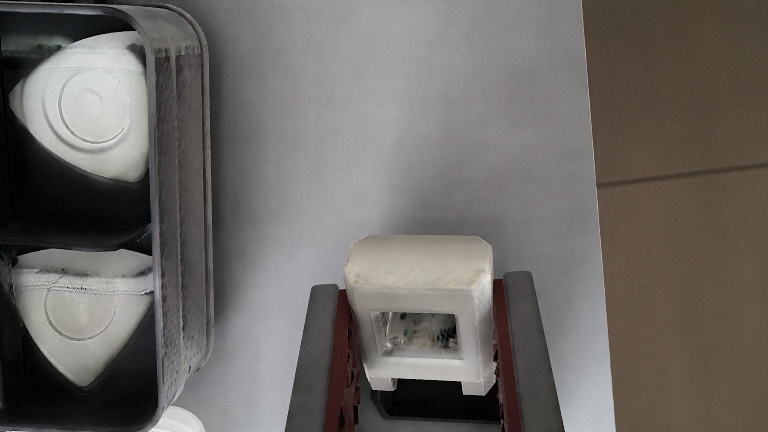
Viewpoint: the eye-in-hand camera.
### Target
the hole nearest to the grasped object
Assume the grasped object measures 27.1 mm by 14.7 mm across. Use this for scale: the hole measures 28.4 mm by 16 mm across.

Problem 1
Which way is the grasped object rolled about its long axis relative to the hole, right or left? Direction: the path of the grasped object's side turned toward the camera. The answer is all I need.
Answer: left

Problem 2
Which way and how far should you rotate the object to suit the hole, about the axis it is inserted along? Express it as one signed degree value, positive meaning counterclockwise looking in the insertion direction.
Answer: +5.9°

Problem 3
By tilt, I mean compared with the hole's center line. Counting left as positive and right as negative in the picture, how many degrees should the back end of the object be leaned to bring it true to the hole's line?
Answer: -7.6°

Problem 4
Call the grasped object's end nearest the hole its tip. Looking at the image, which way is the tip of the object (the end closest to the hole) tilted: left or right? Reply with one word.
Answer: right

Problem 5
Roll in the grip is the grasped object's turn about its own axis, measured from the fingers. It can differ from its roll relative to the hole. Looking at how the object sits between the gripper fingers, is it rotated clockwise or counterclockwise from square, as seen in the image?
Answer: Clockwise

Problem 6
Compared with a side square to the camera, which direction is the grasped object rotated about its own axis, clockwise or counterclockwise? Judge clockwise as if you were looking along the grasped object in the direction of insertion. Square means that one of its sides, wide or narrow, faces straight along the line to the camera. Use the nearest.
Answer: clockwise

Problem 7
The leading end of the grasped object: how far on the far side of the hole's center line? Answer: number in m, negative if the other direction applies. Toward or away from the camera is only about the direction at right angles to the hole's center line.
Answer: -0.0006

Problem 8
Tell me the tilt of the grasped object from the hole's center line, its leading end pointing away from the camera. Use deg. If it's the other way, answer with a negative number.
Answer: -2.4

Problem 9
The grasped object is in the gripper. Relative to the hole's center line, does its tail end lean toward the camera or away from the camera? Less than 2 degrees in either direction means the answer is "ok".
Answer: away

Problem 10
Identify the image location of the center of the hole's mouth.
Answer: [444, 386]

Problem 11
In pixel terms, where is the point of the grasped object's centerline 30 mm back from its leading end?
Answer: [417, 271]

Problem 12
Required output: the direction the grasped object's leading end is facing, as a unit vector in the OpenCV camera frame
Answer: [0.13, 0.77, 0.63]

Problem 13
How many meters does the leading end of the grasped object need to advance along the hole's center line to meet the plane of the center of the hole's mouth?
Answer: 0.0043 m

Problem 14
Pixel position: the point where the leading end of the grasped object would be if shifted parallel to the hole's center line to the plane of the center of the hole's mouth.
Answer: [431, 387]

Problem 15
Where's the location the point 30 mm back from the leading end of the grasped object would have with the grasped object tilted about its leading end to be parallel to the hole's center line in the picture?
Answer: [438, 277]
